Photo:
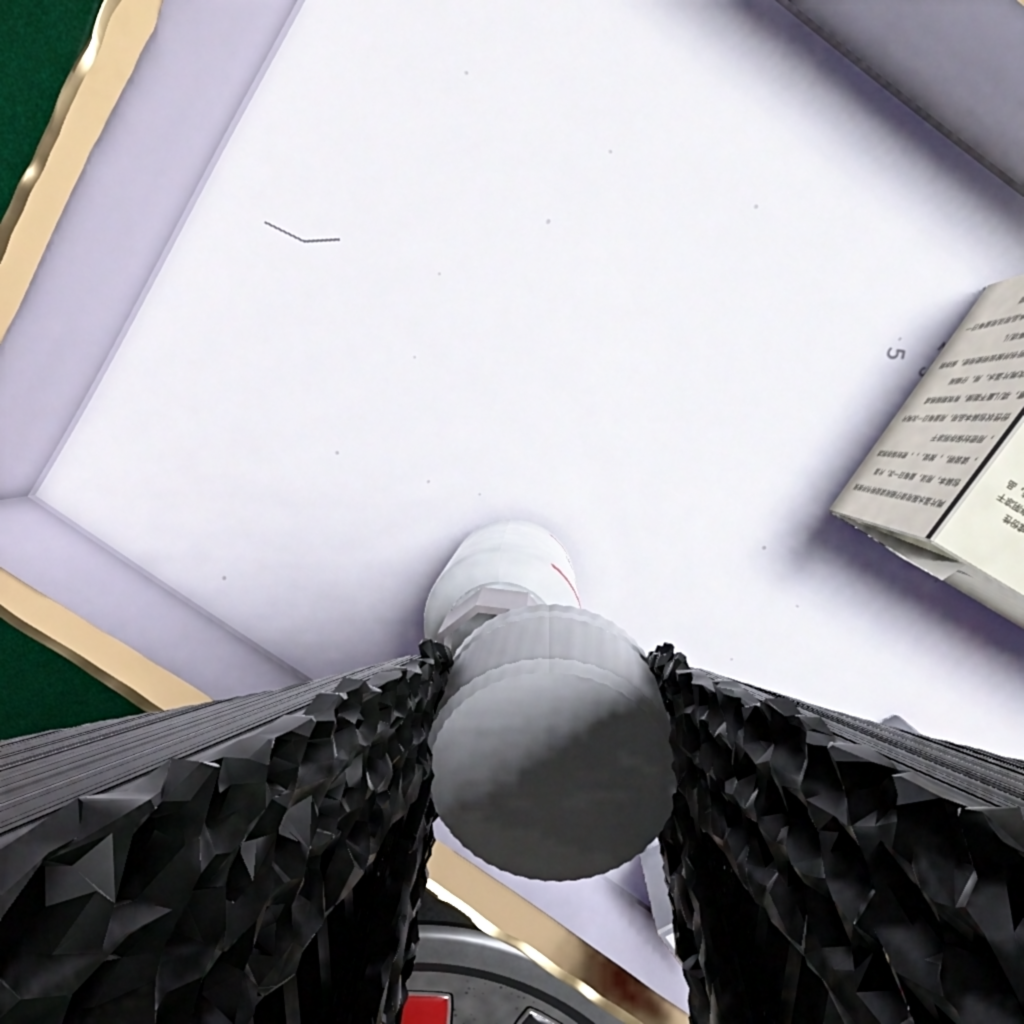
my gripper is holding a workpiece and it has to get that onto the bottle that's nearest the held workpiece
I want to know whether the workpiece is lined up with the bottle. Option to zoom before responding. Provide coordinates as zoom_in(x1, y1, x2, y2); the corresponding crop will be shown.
zoom_in(360, 400, 770, 810)
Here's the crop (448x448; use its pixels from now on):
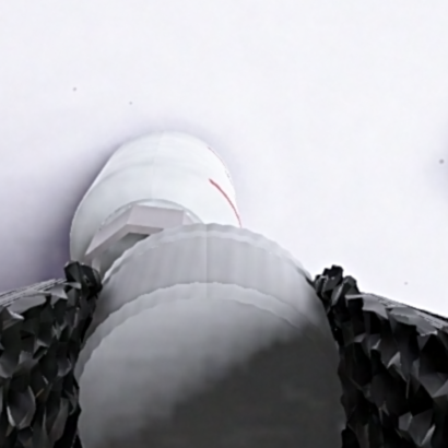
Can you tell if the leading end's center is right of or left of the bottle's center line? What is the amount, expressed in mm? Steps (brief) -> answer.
Leading end at x=207, y=330, bottle at x=147, y=290
Gap along the axis ≈ 25.3 mm
Pushed straight on, it lands at x=205, y=254
Its miss has a component of 54.5 px right
Scale that way ≈ 5.87 px/mm
Offset = 54.5 / 5.87 = 9.3 mm
So: right, 9.3 mm
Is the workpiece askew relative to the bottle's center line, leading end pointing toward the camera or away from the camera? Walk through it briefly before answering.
Leading end at x=207, y=330
10 mm back along its center line: x=208, y=383
If it were straight, that would be at x=209, y=376
The difference has a component of 6.9 px away from the camera
At about 8.31 px/mm, that's 6.9 / 8.31 = 0.8 mm
Its back end leans asin(0.8 / 10) = 5° that way, so its leading end points toward the camera
So: toward
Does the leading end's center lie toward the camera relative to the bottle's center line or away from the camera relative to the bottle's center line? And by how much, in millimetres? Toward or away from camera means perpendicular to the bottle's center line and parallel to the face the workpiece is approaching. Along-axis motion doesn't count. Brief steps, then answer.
Leading end at x=207, y=330, bottle at x=147, y=290
Gap along the axis ≈ 25.3 mm
Pushed straight on, it lands at x=205, y=254
Its miss has a component of 42.1 px toward the camera
Scale that way ≈ 5.54 px/mm
Offset = 42.1 / 5.54 = 7.6 mm
So: toward, 7.6 mm
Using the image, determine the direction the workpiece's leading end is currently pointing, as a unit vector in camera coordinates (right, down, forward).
[0.07, -0.24, 0.97]
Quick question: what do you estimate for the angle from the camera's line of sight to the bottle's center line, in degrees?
26°
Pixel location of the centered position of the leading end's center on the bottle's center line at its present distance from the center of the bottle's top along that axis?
x=130, y=376
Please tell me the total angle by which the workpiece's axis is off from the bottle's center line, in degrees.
5°
